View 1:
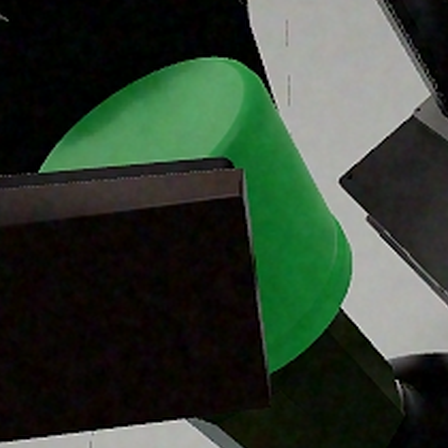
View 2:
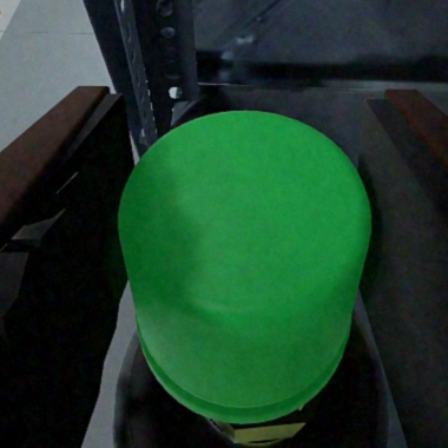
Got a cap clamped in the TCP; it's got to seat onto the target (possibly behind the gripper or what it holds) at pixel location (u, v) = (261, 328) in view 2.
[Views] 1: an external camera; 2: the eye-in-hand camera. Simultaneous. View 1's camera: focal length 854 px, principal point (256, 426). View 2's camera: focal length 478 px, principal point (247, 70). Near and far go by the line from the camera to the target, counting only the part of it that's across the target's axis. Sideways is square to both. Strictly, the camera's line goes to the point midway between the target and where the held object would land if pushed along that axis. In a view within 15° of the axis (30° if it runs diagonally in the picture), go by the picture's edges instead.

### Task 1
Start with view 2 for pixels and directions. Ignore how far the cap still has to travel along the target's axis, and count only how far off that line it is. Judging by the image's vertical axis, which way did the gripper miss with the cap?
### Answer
Up

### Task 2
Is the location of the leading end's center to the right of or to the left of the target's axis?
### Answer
left

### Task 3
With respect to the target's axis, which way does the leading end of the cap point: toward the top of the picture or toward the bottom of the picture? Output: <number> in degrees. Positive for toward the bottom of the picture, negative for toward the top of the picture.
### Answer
10

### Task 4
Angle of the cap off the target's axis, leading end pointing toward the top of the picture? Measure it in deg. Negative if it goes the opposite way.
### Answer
-10
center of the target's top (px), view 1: (242, 341)
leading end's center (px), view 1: (240, 298)
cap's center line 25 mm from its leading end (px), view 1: (137, 138)
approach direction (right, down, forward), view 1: [0.57, 0.51, 0.64]
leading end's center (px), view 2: (243, 300)
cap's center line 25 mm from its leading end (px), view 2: (245, 191)
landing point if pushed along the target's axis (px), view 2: (243, 308)
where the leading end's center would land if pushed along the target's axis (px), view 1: (259, 317)

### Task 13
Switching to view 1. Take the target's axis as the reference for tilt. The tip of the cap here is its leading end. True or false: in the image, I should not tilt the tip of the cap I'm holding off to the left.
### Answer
True

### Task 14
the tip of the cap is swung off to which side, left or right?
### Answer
left

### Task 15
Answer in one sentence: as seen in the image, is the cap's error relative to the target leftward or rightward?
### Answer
Its error is rightward.

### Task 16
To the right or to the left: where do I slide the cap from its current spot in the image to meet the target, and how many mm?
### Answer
To the left, 4 mm

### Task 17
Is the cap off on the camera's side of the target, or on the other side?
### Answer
the other side

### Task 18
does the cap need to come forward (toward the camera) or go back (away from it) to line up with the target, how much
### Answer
forward, 1 mm
